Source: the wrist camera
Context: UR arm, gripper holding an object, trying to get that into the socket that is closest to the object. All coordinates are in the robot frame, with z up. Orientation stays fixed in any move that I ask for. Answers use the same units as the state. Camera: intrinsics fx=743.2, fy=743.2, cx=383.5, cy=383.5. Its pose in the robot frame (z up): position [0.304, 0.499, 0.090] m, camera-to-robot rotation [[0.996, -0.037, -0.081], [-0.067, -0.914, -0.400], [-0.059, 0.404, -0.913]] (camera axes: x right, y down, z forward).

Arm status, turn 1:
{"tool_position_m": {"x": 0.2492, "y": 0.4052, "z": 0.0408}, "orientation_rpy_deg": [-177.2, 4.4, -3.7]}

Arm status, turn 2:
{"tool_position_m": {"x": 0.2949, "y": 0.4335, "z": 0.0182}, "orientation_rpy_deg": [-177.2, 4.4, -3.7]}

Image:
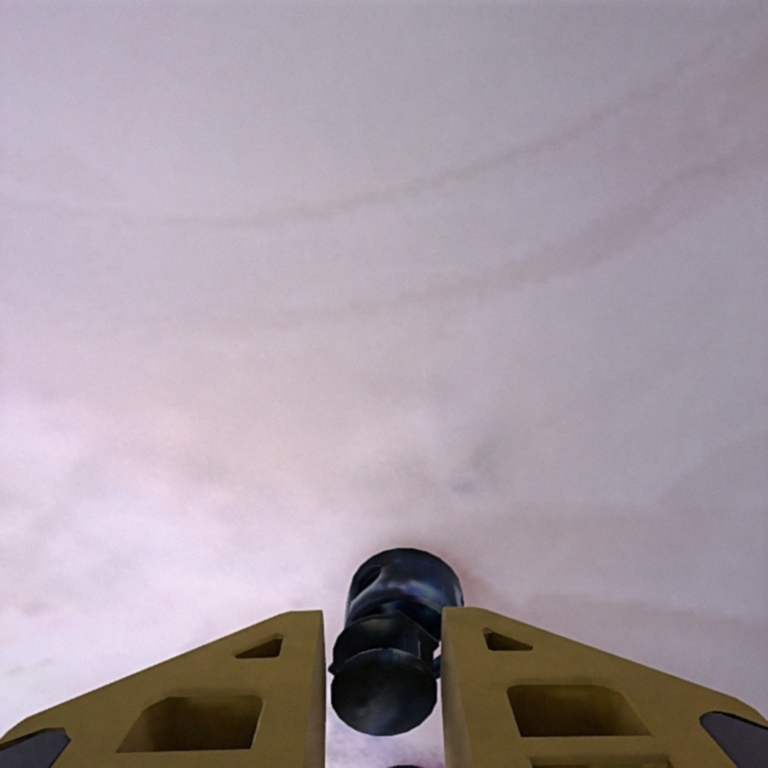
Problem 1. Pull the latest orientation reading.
[-177.2, 4.4, -3.7]
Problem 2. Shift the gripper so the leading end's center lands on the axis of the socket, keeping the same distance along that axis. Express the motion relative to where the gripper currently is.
{"x": 0.0026, "y": -0.0001, "z": 0.0000}
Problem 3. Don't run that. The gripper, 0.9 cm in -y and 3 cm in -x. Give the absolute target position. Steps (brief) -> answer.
Now at {"x": 0.2949, "y": 0.4335, "z": 0.0182}
Move by {"x": -0.0300, "y": -0.0090, "z": 0.0000}
x: 0.2949 - 0.0300 = 0.2649
y: 0.4335 - 0.0090 = 0.4245
z: 0.0182 + 0.0000 = 0.0182
Final answer: {"x": 0.2649, "y": 0.4245, "z": 0.0182}
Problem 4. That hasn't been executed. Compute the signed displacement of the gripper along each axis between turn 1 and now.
{"x": 0.0457, "y": 0.0283, "z": -0.0226}
